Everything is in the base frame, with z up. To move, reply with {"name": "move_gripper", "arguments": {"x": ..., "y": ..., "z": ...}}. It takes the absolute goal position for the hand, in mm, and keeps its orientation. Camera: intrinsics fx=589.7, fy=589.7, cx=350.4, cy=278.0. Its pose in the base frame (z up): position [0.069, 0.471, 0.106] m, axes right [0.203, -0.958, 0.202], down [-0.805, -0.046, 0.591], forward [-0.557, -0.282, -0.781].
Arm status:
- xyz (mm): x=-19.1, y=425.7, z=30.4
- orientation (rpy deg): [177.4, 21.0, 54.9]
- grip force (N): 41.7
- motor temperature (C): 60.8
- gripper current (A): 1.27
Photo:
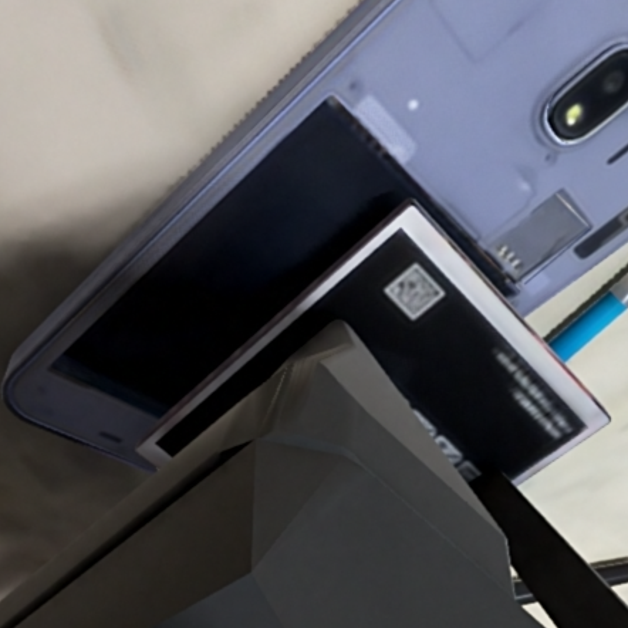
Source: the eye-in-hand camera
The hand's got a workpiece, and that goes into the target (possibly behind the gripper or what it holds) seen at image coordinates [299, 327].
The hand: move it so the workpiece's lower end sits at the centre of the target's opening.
{"name": "move_gripper", "arguments": {"x": -5.6, "y": 440.9, "z": 15.3}}
